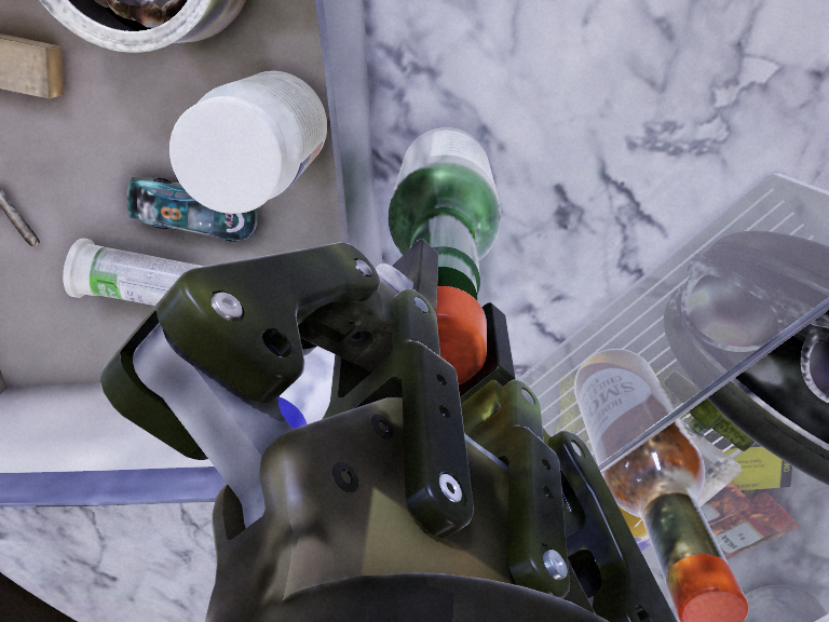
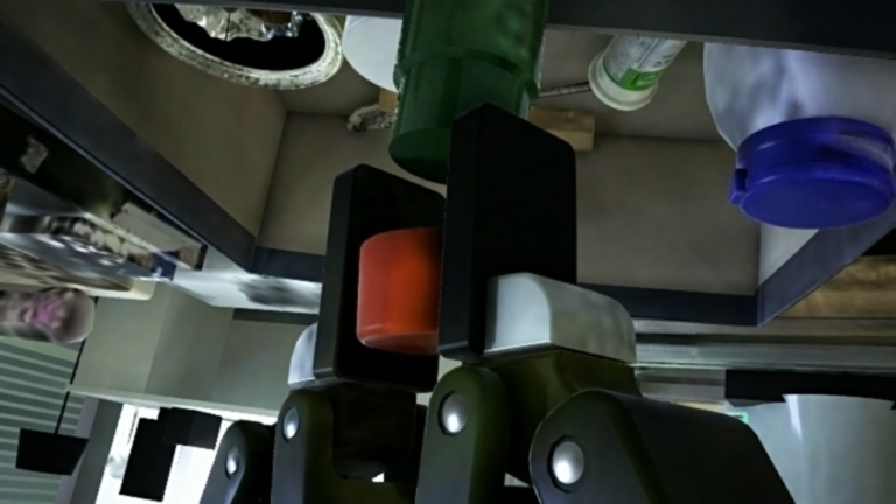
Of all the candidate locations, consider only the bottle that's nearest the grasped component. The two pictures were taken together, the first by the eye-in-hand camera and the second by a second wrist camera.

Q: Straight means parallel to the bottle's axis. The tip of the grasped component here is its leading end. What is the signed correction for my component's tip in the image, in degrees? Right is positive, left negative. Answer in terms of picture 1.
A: -2°
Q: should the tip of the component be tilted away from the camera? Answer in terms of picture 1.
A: yes
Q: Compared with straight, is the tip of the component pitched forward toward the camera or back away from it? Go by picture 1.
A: The tip is pitched forward toward the camera.
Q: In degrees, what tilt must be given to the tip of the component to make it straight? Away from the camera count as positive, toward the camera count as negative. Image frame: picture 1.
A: +7°
